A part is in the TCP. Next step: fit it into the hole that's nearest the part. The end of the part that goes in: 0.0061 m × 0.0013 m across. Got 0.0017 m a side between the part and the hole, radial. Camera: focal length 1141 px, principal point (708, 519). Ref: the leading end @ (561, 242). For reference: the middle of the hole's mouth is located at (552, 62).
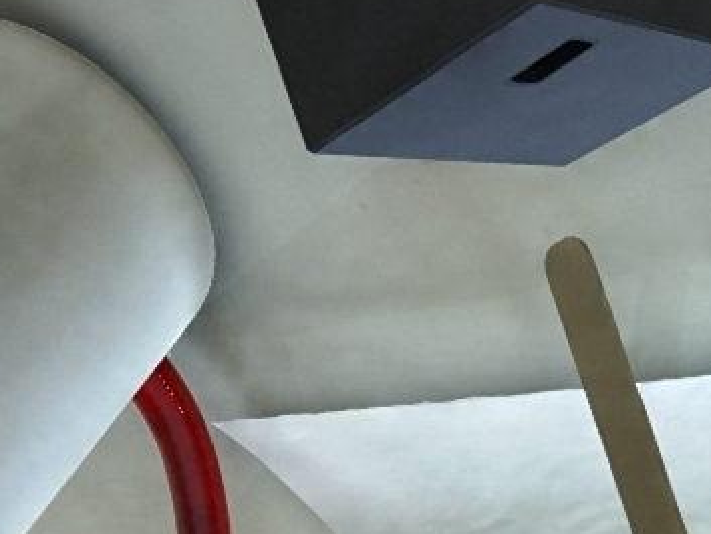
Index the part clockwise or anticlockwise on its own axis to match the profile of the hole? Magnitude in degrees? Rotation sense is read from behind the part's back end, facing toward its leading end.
Anticlockwise, 3°
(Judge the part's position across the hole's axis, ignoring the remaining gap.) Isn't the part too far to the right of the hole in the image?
No
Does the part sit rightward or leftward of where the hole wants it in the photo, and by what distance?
Leftward, 5 mm
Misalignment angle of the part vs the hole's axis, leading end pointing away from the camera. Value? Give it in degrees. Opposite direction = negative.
11
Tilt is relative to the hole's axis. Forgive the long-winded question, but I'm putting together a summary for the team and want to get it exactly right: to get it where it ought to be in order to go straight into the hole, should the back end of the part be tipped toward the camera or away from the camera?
Away
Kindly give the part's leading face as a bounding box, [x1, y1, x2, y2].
[539, 229, 583, 254]
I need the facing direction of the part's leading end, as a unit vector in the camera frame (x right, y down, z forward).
[-0.32, -0.94, 0.12]
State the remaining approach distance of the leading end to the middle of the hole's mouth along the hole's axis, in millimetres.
18 mm
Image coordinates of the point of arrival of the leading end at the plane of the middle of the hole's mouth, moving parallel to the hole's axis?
(504, 70)
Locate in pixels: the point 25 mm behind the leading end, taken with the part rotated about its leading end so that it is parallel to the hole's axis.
(637, 473)
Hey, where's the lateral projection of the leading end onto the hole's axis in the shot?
(607, 231)
